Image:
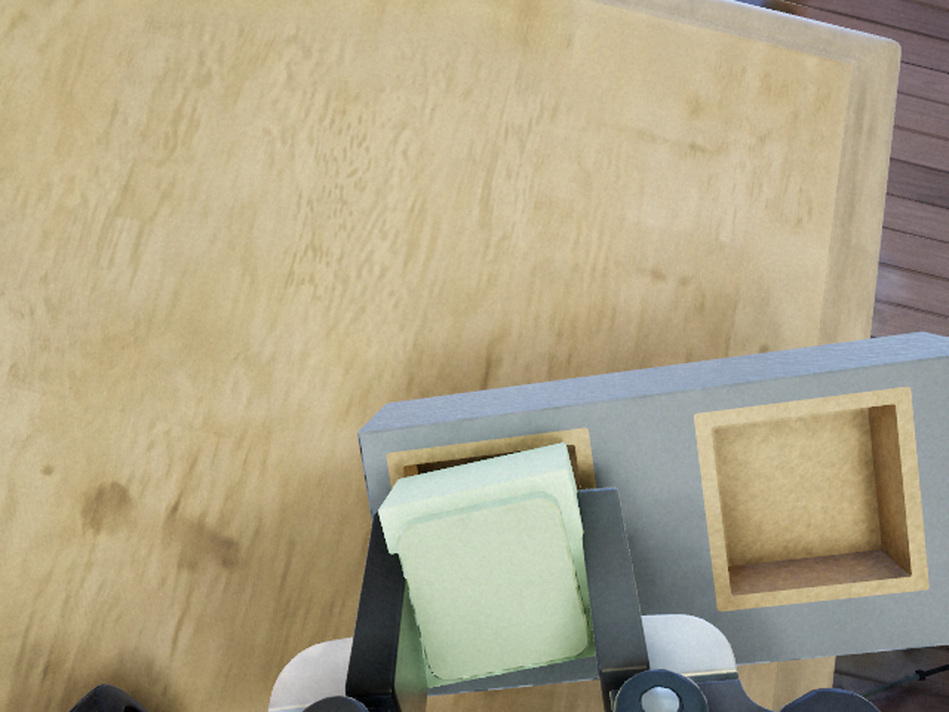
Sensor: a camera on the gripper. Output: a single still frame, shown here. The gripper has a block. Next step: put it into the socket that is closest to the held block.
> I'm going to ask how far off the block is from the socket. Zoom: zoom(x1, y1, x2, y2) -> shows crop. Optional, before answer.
zoom(250, 320, 630, 700)
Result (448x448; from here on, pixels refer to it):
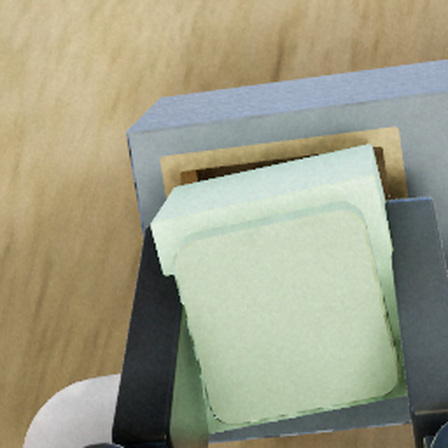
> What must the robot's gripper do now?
Turn the block 5 degrees clockwise, as seen from its back end. Then guide it straight in.
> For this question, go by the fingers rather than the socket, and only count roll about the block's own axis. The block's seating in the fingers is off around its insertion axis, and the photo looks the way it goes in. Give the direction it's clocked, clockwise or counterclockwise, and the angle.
counterclockwise, 6°
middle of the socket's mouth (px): (294, 257)
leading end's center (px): (295, 261)
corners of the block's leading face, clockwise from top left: (173, 187), (371, 143), (418, 336), (222, 375)
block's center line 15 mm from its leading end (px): (290, 296)
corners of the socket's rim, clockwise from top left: (179, 171), (383, 146), (409, 342), (210, 363)
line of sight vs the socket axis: 19 degrees
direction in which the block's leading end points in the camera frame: [0.08, -0.12, 0.99]
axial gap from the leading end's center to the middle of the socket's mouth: 3 mm
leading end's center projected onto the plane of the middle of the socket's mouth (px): (296, 255)
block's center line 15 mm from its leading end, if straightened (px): (290, 297)
